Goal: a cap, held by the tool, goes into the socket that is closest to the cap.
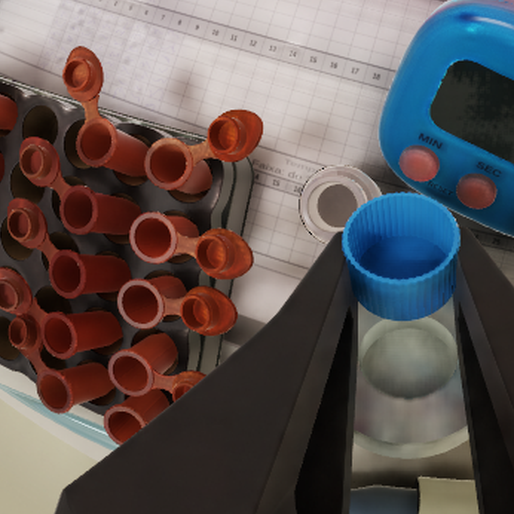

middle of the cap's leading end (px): (403, 277)
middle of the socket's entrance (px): (408, 354)
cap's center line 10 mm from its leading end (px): (401, 248)
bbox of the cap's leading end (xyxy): [350, 235, 457, 323]
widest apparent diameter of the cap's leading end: 108 px
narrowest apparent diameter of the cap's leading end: 88 px
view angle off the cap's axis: 33°
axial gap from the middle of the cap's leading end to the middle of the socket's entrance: 33 mm
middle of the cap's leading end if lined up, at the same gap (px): (405, 284)
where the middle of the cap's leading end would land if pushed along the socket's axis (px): (407, 348)
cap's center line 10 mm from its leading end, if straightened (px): (402, 248)

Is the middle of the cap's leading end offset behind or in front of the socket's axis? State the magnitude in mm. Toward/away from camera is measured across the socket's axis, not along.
behind, 2 mm

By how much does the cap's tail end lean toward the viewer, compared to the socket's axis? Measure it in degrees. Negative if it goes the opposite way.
0

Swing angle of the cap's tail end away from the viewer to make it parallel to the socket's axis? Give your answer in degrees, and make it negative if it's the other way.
0

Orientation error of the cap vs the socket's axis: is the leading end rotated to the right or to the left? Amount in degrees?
right, 1°
